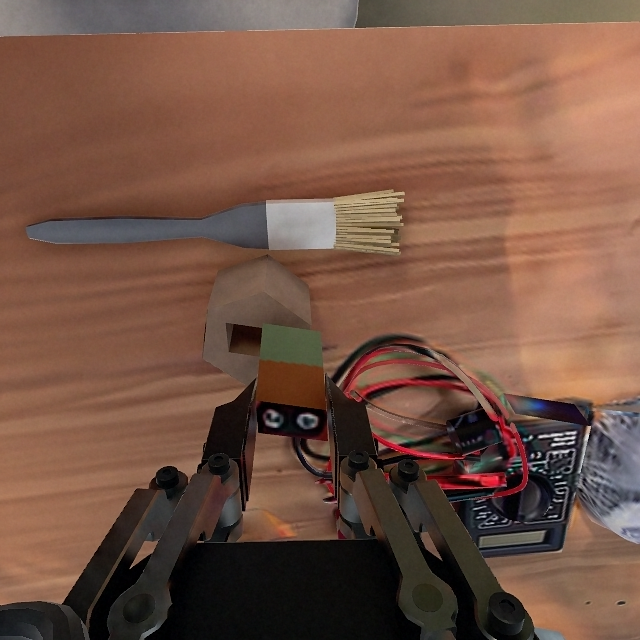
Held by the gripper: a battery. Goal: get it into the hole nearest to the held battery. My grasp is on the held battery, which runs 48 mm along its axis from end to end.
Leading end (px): [293, 342]
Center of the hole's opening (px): [255, 342]
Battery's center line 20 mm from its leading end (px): [293, 371]
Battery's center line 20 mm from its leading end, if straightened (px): [293, 369]
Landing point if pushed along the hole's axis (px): [293, 326]
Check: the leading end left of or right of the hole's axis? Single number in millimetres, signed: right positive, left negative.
17
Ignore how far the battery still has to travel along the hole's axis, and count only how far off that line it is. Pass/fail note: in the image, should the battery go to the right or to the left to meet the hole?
To the left
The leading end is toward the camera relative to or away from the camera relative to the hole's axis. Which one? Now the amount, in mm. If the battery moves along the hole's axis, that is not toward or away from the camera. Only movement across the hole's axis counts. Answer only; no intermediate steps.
Toward, 9 mm
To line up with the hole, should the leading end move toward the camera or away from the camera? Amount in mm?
Away, 9 mm
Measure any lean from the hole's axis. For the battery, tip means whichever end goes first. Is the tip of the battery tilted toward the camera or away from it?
toward
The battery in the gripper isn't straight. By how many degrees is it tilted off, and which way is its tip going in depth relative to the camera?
4°, tip toward the camera
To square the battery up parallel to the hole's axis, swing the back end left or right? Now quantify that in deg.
0°
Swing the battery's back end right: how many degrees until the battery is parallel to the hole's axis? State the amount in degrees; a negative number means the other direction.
0
